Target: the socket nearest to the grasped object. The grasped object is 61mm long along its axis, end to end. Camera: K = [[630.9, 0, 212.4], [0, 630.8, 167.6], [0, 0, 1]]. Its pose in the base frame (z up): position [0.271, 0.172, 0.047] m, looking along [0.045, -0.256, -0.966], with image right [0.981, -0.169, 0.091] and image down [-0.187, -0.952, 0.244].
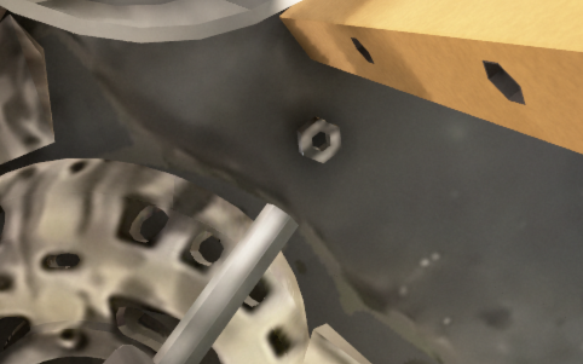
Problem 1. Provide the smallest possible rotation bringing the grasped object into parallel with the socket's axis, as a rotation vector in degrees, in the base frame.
[8, -15, -9]

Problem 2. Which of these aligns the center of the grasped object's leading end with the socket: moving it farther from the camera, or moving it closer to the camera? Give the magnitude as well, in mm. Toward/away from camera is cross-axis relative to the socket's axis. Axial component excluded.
1.8 mm closer

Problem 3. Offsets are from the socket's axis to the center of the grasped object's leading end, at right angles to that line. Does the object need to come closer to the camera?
Yes.

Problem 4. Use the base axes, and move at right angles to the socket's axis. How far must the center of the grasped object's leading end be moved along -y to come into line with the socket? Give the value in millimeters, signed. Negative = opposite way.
3.1

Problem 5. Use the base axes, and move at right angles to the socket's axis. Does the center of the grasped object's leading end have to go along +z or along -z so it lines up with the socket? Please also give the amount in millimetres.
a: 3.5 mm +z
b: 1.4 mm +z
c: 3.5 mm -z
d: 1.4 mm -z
a

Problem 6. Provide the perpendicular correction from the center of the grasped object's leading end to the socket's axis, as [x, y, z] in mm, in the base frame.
[1.7, -3.1, 3.5]

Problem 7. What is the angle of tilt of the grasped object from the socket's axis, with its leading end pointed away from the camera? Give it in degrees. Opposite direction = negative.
12

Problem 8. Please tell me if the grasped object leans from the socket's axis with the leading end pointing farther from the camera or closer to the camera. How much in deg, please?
12° farther

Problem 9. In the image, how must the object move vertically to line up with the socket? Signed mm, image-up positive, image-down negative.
-4.6 mm

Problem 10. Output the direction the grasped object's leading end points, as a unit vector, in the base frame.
[0.74, 0.60, -0.29]

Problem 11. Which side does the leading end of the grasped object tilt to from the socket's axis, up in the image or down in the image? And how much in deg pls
15° up

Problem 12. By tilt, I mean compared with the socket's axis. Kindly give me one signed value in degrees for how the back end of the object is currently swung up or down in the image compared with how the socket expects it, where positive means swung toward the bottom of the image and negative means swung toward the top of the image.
+15°

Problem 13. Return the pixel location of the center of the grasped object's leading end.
(282, 214)

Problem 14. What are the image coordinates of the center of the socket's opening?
(503, 82)

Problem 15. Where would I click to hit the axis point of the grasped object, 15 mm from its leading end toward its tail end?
(218, 301)

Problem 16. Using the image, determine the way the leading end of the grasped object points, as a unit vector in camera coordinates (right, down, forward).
[0.60, -0.78, 0.16]

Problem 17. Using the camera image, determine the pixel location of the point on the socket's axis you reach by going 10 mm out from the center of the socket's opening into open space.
(442, 130)

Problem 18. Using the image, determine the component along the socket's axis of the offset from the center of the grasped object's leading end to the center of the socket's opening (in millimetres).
33.6

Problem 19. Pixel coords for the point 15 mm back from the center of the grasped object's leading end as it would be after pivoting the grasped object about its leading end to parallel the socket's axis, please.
(200, 280)

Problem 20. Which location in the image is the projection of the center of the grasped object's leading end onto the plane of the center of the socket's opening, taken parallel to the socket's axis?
(476, 59)
